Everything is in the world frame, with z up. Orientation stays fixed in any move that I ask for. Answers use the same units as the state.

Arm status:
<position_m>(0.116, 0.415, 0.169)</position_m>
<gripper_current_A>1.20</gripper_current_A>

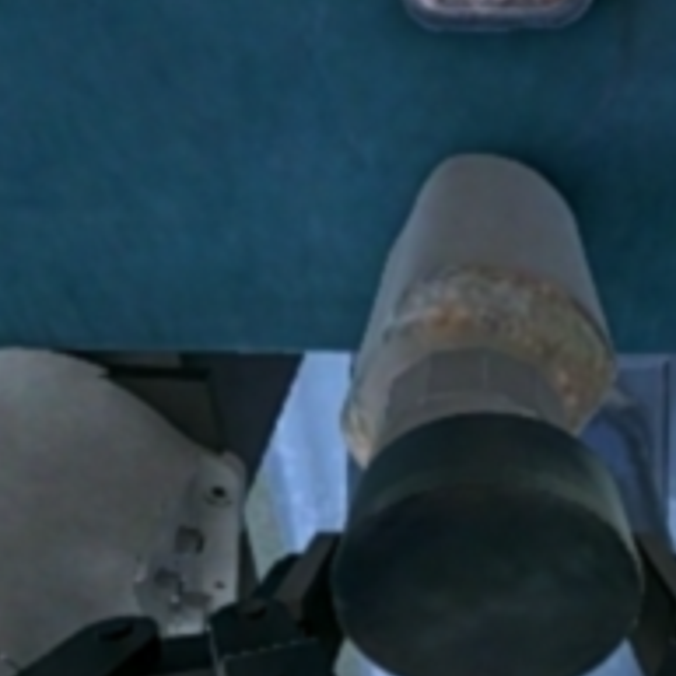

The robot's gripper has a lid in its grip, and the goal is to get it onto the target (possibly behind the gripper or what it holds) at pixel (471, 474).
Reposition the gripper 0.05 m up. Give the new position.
(0.116, 0.415, 0.219)

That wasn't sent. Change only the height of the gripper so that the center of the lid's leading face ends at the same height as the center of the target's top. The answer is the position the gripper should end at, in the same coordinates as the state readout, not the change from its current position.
(0.116, 0.415, 0.139)
